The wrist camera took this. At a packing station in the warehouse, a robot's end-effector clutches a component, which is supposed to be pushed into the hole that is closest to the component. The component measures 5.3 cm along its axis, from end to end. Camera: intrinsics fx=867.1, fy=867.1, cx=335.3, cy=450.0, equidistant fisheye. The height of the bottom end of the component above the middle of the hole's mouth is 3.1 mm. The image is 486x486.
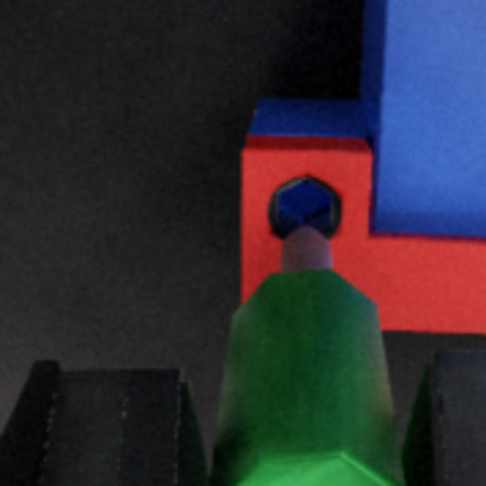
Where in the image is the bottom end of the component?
(305, 236)
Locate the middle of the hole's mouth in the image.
(305, 212)
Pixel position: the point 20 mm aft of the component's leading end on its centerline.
(306, 312)
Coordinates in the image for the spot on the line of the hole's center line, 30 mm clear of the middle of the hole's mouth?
(305, 301)
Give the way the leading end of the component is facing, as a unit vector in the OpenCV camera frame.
[-0.03, -0.60, 0.80]
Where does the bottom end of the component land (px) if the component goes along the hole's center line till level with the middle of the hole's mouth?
(305, 228)
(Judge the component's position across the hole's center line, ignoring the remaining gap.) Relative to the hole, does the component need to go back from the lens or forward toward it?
Forward toward the lens, 2 mm.
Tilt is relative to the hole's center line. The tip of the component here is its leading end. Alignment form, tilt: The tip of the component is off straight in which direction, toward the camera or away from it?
The tip is off straight by 5.4° toward the camera.
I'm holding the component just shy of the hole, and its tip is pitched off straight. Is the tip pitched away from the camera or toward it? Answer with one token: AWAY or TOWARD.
TOWARD
